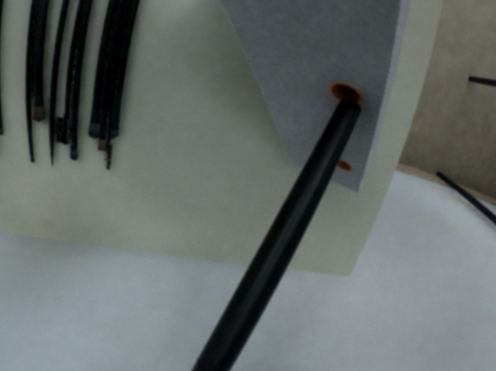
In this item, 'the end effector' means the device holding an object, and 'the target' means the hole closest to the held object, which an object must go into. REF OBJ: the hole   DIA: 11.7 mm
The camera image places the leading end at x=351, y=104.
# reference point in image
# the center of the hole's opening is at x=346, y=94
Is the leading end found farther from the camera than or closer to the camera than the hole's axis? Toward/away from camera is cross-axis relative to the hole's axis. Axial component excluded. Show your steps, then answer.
Leading end at x=351, y=104, hole at x=346, y=94
Gap along the axis ≈ 1.0 mm
Pushed straight in, it lands at x=352, y=102
Its miss has a component of 4.6 px farther from the camera
Scale that way ≈ 1.36 px/mm
Offset = 4.6 / 1.36 = 3.4 mm
So: farther

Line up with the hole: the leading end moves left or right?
left

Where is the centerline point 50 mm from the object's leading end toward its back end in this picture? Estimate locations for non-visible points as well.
x=294, y=217

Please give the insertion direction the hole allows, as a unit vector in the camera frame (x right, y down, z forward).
[0.46, -0.89, -0.04]

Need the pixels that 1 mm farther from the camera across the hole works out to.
1.4

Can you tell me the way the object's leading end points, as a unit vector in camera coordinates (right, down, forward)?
[0.47, -0.88, -0.05]
